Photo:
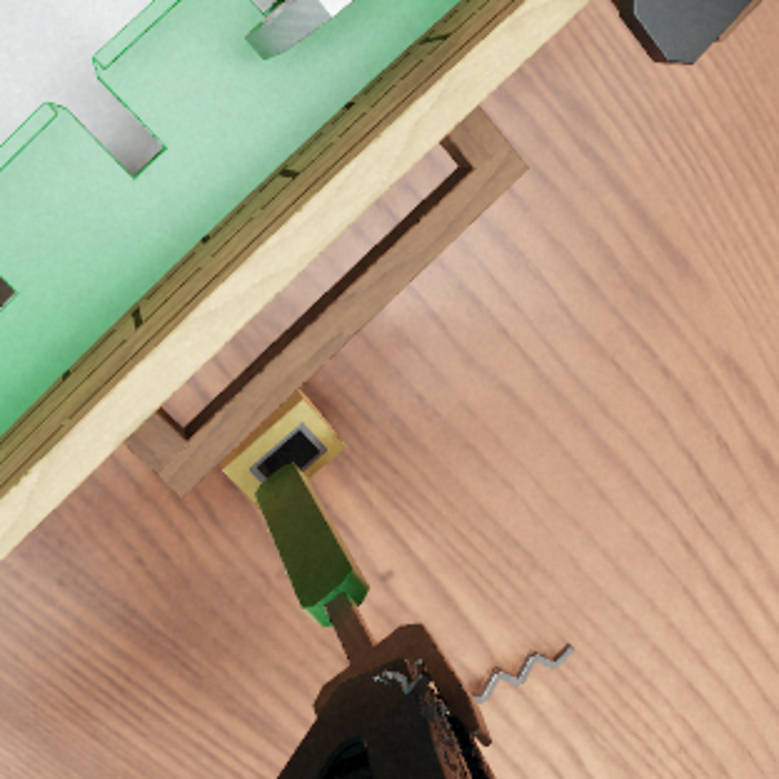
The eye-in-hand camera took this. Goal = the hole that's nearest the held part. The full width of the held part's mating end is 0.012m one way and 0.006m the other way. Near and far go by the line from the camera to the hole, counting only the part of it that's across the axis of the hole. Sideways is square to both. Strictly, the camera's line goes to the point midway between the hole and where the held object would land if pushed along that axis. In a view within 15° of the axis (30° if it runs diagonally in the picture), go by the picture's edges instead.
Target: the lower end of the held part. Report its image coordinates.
(279, 483)
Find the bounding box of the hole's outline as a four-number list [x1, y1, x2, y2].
[256, 429, 320, 489]
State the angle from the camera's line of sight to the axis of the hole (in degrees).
23°
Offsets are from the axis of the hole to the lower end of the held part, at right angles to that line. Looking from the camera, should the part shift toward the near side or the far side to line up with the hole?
Near side
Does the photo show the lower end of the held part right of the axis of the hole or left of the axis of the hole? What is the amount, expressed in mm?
left, 4.7 mm
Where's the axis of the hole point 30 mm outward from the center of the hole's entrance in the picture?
(316, 506)
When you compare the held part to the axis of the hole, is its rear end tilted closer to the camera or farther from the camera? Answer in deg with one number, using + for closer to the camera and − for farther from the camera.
1
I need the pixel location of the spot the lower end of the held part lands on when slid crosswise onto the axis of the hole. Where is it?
(293, 467)
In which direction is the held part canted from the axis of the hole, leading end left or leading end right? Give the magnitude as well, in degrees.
right, 1°
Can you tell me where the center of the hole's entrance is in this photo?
(288, 459)
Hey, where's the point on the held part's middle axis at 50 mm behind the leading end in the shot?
(324, 575)
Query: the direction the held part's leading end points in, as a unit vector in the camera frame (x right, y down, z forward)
[-0.16, -0.24, 0.96]
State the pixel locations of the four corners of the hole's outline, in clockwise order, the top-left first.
(256, 467), (299, 429), (320, 451), (277, 489)
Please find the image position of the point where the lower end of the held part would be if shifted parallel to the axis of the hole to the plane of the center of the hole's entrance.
(274, 474)
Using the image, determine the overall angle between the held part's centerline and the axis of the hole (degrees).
1°
